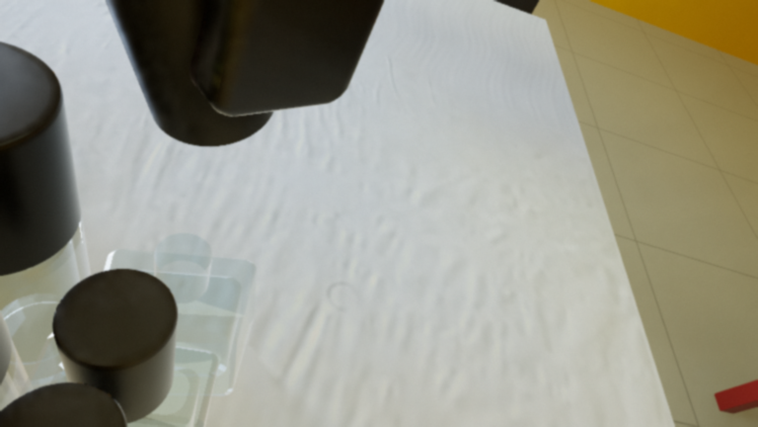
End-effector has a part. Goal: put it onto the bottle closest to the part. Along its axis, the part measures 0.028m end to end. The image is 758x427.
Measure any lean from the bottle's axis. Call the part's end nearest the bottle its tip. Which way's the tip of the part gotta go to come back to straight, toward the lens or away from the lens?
Toward

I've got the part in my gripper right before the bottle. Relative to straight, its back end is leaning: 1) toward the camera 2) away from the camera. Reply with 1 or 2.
1

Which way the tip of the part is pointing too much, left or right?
It points too much to the right.

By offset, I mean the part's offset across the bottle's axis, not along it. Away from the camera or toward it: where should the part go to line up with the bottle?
Away from it

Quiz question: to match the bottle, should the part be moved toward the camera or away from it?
Away from it

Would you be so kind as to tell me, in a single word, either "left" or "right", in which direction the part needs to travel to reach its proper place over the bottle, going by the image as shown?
left

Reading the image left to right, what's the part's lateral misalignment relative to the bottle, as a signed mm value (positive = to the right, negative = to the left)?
+2.9 mm

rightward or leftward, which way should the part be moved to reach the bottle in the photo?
leftward
